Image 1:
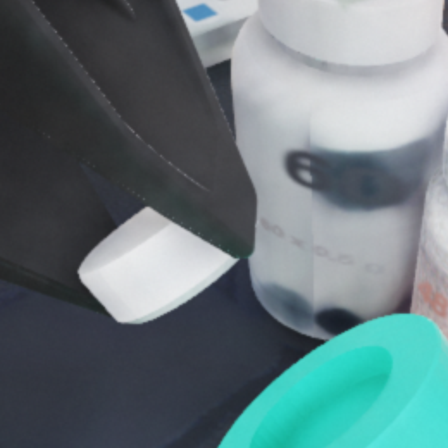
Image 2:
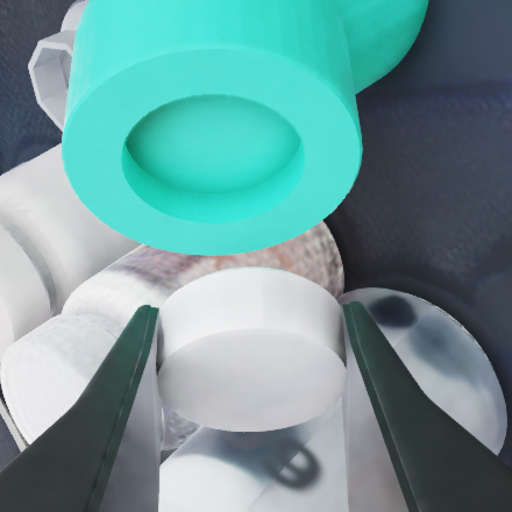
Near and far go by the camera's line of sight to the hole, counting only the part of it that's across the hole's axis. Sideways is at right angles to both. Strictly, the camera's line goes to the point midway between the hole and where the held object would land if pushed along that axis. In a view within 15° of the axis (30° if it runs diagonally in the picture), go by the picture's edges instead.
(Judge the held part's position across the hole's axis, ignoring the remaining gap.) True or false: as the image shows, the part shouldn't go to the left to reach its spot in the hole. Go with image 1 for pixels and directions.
True
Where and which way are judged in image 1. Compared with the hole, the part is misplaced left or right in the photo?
Left
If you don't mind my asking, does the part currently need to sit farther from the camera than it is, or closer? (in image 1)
closer
